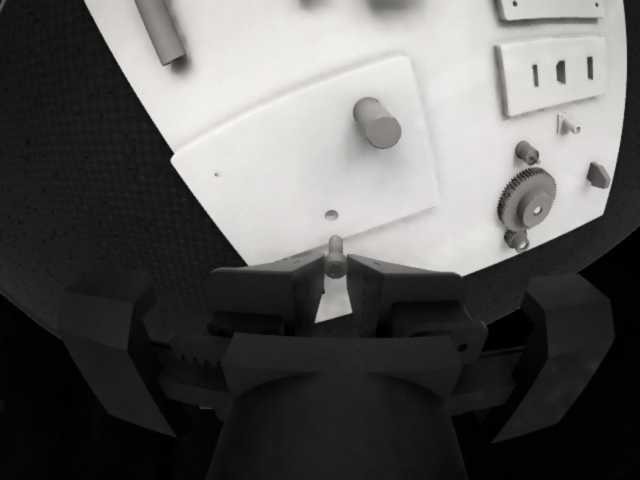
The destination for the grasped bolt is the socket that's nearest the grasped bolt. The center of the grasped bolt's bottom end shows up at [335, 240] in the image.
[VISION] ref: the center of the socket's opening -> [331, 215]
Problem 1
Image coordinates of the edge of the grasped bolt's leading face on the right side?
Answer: [342, 239]
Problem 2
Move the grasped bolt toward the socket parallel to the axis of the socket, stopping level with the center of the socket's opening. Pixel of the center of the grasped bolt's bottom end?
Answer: [332, 217]
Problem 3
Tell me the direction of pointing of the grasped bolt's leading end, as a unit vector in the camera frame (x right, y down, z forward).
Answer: [0.05, -0.55, 0.84]
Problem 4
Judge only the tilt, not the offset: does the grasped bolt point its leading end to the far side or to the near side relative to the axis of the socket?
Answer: far side
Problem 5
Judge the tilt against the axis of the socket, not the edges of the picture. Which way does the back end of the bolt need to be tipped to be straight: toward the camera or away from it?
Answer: The back end needs to be tipped away from the camera.
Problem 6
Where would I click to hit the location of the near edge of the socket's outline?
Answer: [330, 210]
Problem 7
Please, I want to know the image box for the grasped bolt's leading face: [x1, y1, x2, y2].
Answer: [329, 234, 342, 246]
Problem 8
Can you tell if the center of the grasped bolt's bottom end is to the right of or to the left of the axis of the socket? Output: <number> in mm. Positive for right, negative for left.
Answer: 0.2
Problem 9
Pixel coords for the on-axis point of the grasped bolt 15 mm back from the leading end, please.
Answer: [335, 255]
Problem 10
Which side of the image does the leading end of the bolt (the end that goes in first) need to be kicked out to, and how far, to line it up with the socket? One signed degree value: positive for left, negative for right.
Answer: 5°
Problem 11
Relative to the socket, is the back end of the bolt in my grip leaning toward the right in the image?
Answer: No
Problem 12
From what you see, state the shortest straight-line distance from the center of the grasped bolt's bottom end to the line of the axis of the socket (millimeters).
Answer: 1.9
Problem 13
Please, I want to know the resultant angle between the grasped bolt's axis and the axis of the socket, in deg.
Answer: 10
